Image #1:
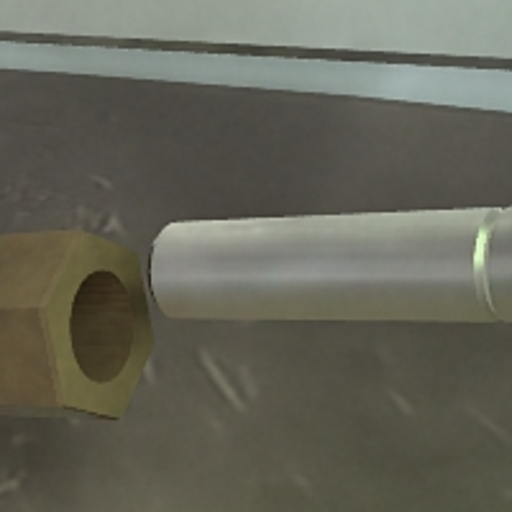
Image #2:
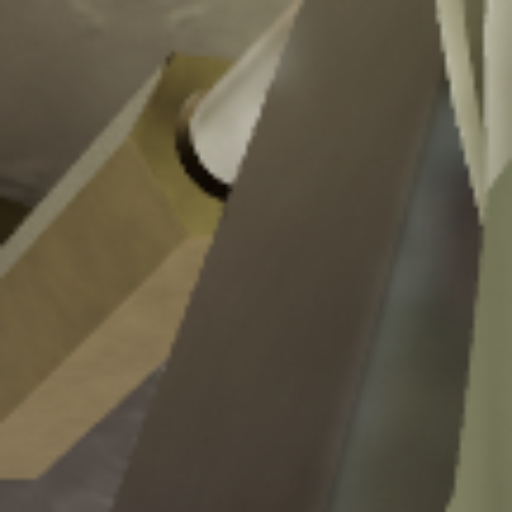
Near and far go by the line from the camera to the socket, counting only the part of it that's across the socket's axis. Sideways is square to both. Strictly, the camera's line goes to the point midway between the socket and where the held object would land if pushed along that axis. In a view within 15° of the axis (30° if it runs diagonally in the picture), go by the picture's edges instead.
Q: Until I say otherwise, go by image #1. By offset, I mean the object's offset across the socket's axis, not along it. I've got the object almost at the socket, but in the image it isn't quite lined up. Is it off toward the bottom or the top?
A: top
